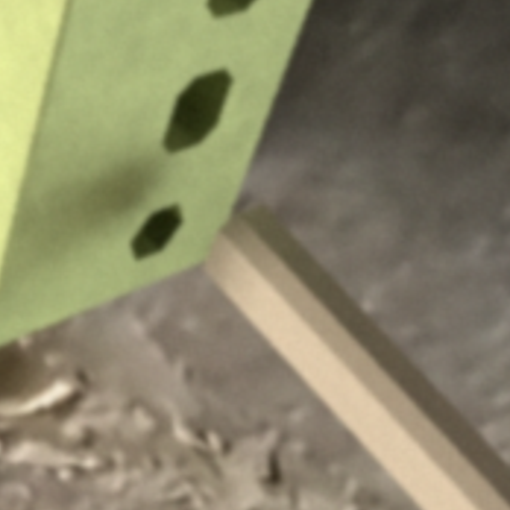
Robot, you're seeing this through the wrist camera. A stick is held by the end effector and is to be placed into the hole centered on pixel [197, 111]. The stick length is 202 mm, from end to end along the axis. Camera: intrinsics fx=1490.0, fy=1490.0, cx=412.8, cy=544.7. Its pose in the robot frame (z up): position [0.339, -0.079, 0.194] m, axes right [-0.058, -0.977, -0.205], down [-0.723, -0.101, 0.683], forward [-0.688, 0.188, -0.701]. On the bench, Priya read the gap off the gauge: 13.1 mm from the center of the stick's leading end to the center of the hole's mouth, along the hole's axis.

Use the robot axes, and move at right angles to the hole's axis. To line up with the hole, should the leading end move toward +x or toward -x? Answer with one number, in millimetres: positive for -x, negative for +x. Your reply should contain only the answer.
-7.2
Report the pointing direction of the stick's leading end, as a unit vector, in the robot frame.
[0.39, 0.75, -0.53]
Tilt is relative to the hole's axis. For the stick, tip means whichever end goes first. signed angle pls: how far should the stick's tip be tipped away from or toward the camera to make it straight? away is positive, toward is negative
-2.4°
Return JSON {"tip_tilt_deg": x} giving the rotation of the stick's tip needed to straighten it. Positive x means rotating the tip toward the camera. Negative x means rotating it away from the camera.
{"tip_tilt_deg": 2.4}
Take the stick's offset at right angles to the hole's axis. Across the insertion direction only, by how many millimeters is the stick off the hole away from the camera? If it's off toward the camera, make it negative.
+3.5 mm
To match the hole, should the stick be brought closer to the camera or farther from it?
Closer
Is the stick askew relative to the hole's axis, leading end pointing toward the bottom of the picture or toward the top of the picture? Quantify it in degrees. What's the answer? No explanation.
3.9 degrees up
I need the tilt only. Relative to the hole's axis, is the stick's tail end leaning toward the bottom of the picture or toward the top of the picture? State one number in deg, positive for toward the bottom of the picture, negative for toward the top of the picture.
3.9
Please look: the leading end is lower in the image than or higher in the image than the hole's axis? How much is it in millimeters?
8.2 mm lower
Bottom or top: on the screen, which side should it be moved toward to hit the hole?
top
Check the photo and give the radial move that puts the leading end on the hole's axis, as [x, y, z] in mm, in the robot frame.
[7.2, -4.8, -2.3]
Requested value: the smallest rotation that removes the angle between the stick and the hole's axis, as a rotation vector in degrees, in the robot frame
[4, -1, 1]
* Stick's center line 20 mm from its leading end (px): (342, 355)
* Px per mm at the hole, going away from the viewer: 4.2
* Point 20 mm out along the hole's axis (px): (313, 217)
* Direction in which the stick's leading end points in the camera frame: [-0.65, -0.72, 0.24]
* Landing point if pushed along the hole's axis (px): (163, 172)
